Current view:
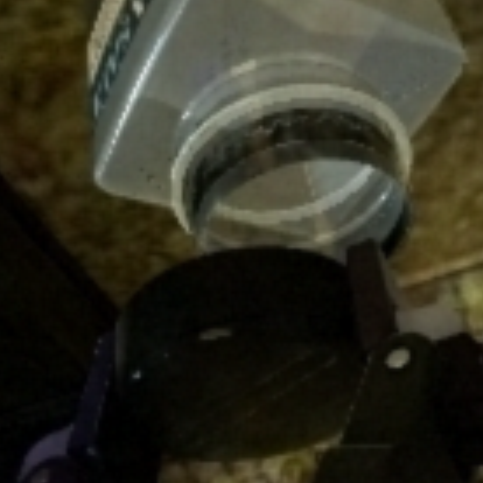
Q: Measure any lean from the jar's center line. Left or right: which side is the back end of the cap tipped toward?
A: Left

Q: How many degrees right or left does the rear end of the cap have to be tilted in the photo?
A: 2° right.

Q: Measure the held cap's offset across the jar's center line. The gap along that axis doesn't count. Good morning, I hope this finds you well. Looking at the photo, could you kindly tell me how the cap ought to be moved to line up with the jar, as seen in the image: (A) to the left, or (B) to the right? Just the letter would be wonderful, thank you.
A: B

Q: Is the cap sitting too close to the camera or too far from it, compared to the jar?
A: Too far
